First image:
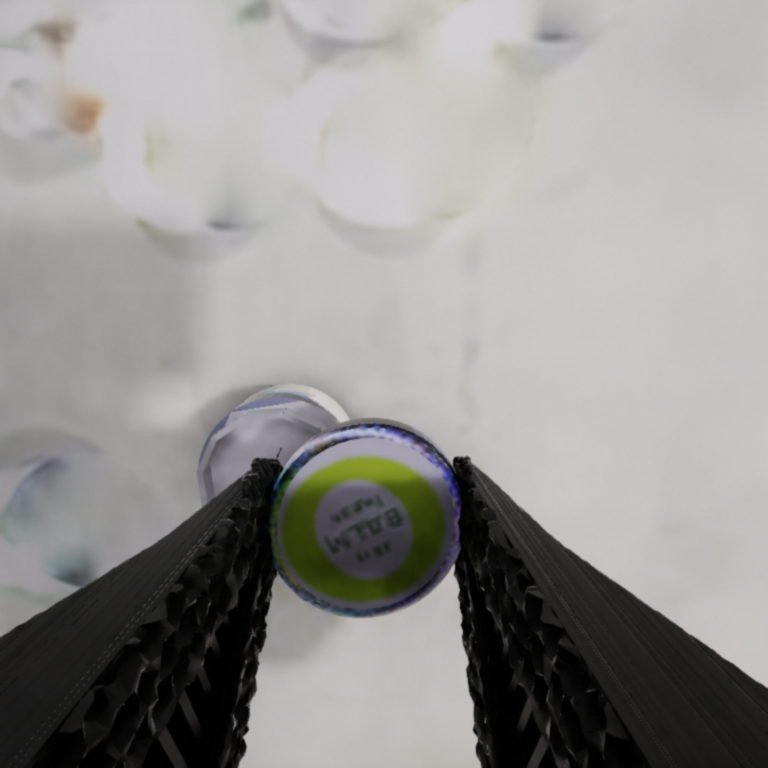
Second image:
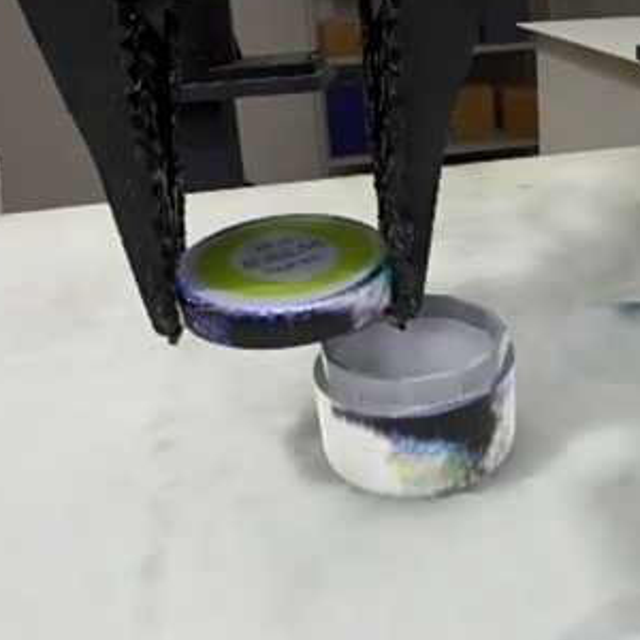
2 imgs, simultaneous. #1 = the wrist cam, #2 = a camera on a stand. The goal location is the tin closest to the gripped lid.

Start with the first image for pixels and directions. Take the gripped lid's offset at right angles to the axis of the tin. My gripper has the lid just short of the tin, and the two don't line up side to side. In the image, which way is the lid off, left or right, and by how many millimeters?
Right, 22.1 mm

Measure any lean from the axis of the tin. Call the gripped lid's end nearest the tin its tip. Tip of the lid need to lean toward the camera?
Yes

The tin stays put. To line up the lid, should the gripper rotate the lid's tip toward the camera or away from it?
Rotate the tip 4° toward the camera.

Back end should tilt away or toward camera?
away

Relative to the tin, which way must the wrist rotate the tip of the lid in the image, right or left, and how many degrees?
Left, 2 degrees

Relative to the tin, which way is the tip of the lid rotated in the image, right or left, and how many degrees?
Right, 2 degrees

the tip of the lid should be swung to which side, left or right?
left
